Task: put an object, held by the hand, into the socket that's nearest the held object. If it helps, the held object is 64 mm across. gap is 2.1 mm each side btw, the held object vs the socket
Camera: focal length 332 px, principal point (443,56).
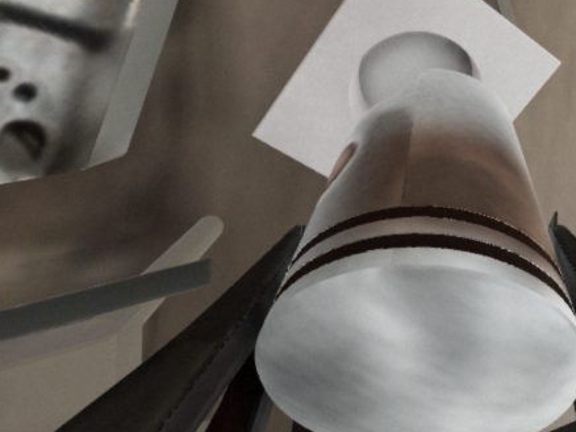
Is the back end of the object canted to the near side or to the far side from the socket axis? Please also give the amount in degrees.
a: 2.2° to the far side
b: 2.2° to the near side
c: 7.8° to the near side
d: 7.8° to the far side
d
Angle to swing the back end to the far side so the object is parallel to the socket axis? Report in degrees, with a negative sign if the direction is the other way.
-7.8
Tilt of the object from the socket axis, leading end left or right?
Right
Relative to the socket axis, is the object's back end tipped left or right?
Left
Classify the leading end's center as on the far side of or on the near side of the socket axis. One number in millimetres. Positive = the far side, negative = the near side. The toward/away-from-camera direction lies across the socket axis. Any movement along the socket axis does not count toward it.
4
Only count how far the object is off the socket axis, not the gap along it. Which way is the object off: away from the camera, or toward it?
away
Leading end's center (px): (433,140)
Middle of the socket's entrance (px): (417,97)
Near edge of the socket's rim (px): (411,31)
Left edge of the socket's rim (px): (348,103)
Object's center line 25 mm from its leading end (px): (431,187)
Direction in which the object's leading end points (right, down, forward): [0.01, -0.38, 0.92]
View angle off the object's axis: 36.8°
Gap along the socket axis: 37 mm
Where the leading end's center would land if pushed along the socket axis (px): (429,104)
